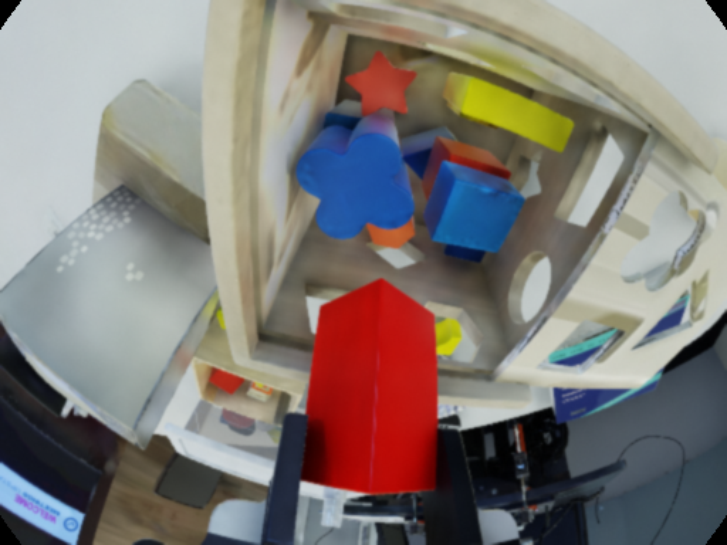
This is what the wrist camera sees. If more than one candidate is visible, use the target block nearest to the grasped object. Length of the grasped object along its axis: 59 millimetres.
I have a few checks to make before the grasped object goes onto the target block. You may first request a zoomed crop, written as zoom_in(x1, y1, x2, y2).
zoom_in(130, 115, 560, 545)
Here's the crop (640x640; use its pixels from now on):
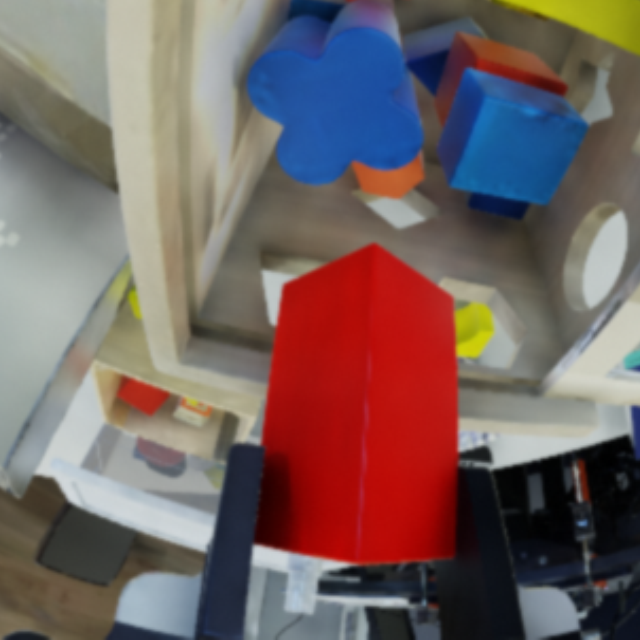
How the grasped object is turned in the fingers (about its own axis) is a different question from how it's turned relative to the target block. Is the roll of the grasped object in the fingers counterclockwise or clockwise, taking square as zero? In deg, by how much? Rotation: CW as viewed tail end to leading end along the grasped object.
36° clockwise
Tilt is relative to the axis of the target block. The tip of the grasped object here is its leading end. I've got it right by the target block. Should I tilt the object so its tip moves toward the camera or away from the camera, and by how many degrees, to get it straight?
Tip away from the camera, 14°
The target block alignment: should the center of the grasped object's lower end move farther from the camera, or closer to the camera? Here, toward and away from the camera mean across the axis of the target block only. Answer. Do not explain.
Farther
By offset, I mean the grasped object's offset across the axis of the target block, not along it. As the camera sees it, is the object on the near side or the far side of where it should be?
the near side
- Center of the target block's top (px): x=388, y=170
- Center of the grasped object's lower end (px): x=368, y=289
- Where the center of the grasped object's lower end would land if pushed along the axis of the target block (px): x=379, y=150
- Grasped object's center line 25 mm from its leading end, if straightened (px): x=360, y=380
